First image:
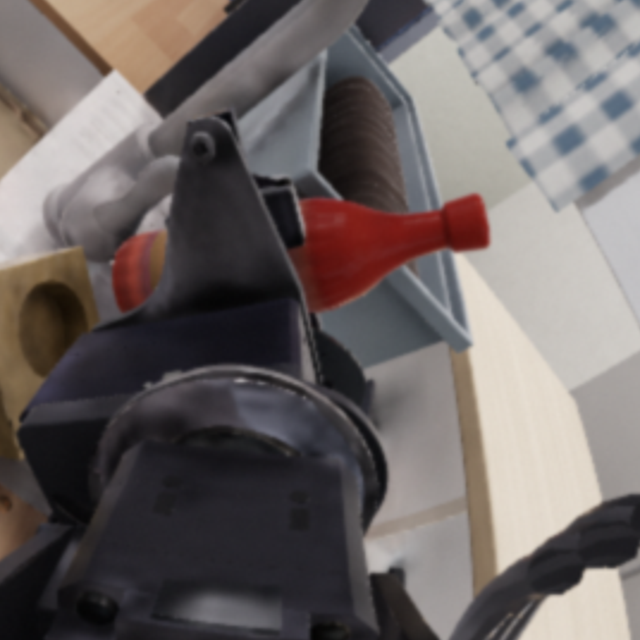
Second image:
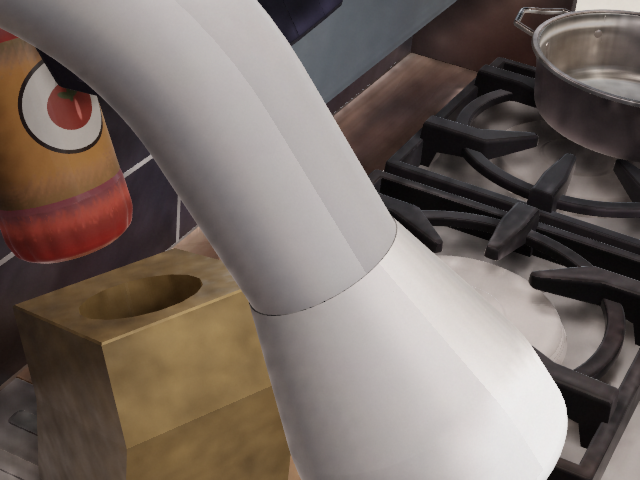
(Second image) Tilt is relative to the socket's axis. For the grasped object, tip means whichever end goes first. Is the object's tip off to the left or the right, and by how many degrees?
The right, 4°

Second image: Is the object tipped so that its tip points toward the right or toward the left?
Its tip points toward the right.

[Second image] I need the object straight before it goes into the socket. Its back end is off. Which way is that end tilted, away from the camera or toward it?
Toward the camera.

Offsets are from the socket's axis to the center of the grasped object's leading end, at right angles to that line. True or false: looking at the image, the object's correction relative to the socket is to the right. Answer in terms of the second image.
True

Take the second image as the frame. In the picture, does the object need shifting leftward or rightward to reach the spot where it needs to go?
It needs shifting rightward.

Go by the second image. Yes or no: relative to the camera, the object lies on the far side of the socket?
No
